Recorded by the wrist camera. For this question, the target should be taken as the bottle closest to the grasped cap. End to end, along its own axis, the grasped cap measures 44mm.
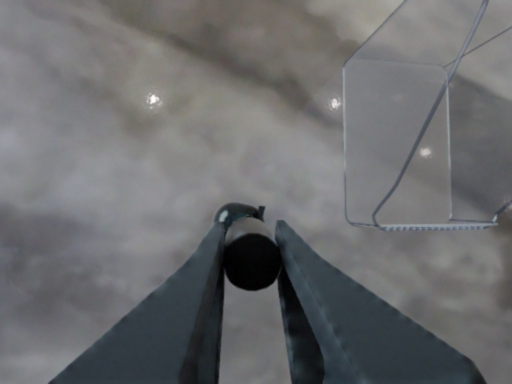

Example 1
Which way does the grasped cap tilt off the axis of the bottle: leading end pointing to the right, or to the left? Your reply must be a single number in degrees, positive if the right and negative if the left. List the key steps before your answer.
Leading end at [248, 239]
30 mm back along its center line: [251, 253]
If it were straight, that would be at [259, 249]
The difference has a component of 8.5 px to the left
At about 2.81 px/mm, that's 8.5 / 2.81 = 3.0 mm
Its tail end leans asin(3.0 / 30) = 6° that way, so its leading end points to the right
Answer: 6

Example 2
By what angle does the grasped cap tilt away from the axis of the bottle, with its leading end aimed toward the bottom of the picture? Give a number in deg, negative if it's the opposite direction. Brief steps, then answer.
Leading end at [248, 239]
30 mm back along its center line: [251, 253]
If it were straight, that would be at [259, 249]
The difference has a component of 4.4 px toward the bottom of the picture
At about 2.86 px/mm, that's 4.4 / 2.86 = 1.5 mm
Its tail end leans asin(1.5 / 30) = 3° that way, so its leading end points toward the top of the picture
Answer: -3

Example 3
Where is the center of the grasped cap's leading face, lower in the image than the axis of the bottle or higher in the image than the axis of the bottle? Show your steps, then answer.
Leading end at [248, 239], bottle at [250, 232]
Gap along the axis ≈ 3.5 mm
Pushed straight on, it lands at [247, 239]
Its miss has a component of 6.5 px toward the bottom of the picture
Scale that way ≈ 2.18 px/mm
Offset = 6.5 / 2.18 = 3.0 mm
Answer: lower
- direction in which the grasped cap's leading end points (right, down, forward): [-0.05, -0.01, 1.00]
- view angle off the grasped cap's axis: 9 degrees
